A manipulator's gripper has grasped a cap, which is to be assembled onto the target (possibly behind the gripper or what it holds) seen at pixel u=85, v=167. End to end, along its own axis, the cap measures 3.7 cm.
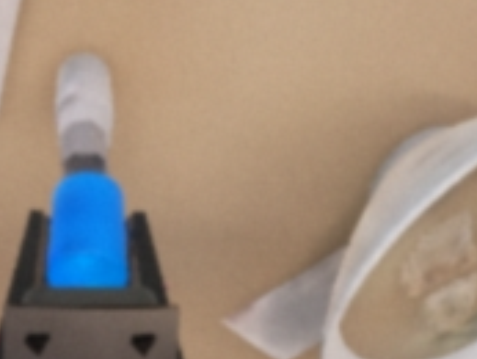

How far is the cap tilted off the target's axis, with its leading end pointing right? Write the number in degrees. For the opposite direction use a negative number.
1
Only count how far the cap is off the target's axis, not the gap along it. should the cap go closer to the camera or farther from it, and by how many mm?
farther from the camera, 3.3 mm
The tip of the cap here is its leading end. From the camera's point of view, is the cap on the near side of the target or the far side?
The near side.
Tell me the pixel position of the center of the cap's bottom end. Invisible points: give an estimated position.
(87, 199)
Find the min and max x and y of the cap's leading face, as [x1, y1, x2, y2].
[52, 171, 123, 224]
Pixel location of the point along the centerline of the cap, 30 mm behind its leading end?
(87, 262)
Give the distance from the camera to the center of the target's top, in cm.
22.5 cm
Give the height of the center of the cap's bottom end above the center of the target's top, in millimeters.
24.5 mm
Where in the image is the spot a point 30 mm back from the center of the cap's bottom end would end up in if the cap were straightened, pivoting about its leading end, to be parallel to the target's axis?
(89, 259)
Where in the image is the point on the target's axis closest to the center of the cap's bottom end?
(85, 206)
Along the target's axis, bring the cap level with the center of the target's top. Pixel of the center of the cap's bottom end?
(87, 159)
